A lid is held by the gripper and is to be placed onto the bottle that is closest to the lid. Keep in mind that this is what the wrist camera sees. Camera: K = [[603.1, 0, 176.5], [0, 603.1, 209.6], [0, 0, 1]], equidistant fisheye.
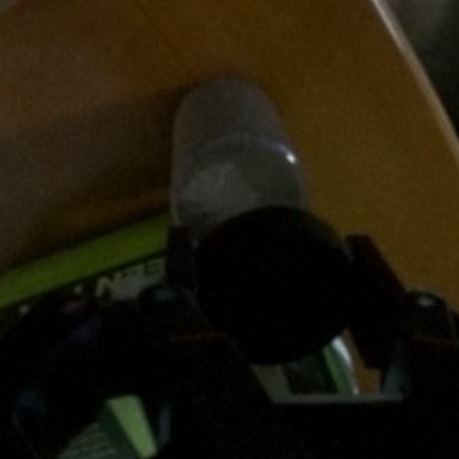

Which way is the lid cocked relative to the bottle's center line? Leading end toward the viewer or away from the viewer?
toward
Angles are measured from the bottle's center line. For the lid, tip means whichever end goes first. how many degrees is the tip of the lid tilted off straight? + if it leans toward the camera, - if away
+3°
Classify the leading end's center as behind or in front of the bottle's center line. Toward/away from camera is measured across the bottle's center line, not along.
behind
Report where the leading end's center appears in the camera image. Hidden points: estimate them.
(270, 277)
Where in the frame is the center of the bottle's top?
(241, 204)
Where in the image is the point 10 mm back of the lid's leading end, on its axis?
(274, 299)
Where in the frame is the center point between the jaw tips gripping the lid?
(265, 261)
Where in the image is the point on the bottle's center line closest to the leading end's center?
(249, 244)
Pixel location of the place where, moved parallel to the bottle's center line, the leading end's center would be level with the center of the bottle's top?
(260, 235)
